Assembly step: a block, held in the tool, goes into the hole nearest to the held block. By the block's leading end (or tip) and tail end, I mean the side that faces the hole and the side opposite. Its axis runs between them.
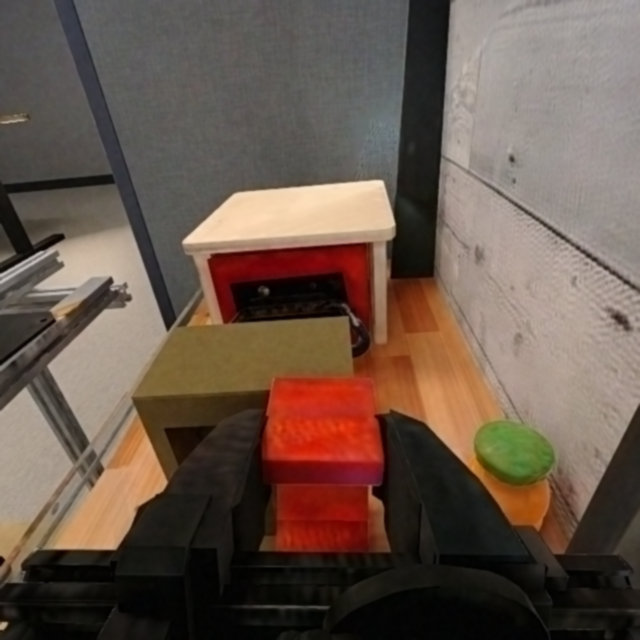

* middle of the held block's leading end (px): (323, 448)
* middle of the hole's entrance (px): (227, 487)
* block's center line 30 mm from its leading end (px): (321, 538)
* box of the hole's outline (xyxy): [163, 423, 280, 537]
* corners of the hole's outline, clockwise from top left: (163, 428), (253, 423), (280, 535), (207, 537)
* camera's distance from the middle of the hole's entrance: 15.8 cm
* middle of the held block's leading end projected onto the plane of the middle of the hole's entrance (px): (323, 445)
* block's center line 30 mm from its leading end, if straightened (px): (321, 538)

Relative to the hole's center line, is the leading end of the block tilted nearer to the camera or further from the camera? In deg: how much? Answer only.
0°

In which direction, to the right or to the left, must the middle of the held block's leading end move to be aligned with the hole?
left

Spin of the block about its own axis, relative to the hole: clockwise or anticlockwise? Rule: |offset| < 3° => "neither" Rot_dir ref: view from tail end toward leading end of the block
clockwise

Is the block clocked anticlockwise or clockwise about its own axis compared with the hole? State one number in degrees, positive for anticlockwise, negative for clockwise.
-4

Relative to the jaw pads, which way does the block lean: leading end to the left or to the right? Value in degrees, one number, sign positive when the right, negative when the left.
0

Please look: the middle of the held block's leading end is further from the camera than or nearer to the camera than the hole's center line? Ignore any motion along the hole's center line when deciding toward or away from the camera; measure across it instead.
nearer

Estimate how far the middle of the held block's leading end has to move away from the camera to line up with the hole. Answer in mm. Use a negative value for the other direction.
27.4
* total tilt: 0°
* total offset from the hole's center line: 40.9 mm
